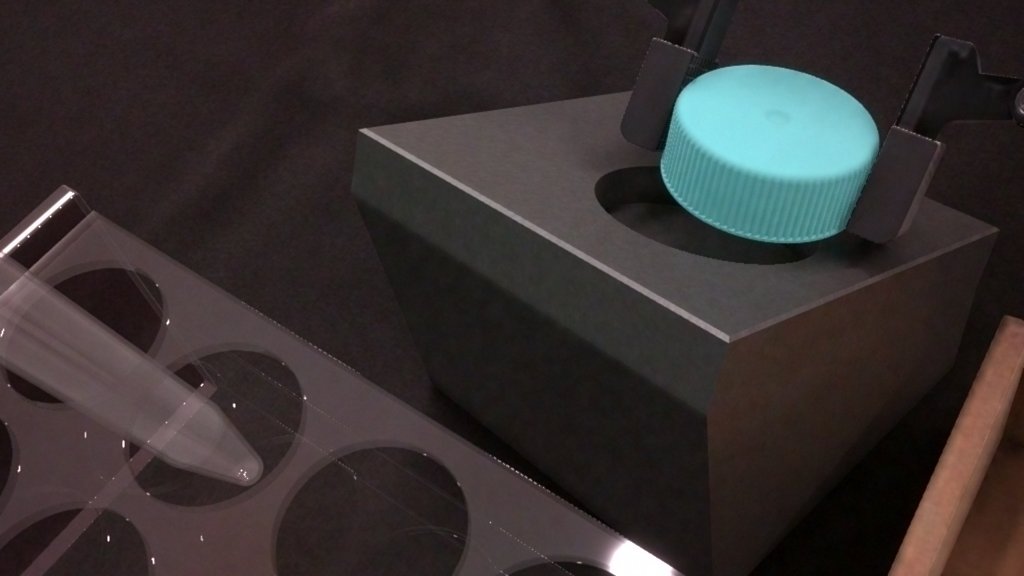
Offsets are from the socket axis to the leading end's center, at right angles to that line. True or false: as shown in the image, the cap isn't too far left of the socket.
True
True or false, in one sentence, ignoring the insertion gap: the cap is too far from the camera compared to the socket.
True, it is too far from the camera.
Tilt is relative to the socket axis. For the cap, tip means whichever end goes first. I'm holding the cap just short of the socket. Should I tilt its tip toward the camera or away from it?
Toward the camera.
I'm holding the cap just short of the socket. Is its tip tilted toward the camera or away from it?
Away from the camera.
